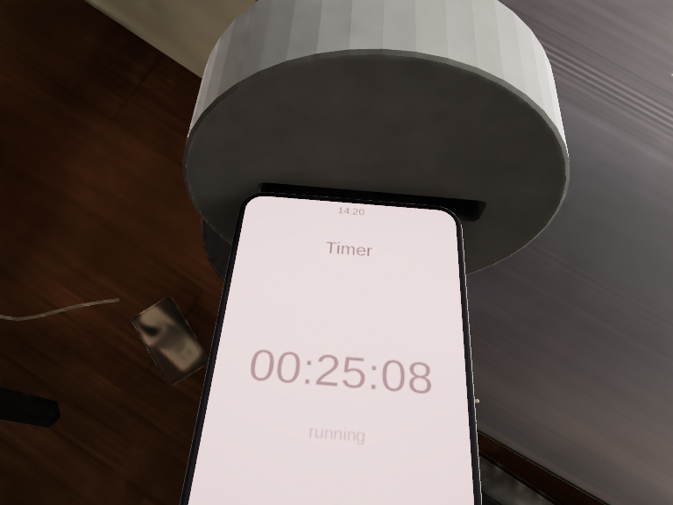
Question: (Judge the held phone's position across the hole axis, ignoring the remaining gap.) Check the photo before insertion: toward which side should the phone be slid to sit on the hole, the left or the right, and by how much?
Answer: The right, 6.9 mm
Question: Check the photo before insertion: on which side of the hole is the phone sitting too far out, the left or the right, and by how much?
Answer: The left, 6.9 mm
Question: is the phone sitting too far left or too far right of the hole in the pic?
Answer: too far left
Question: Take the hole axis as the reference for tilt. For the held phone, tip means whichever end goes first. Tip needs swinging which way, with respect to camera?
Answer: Toward the camera.
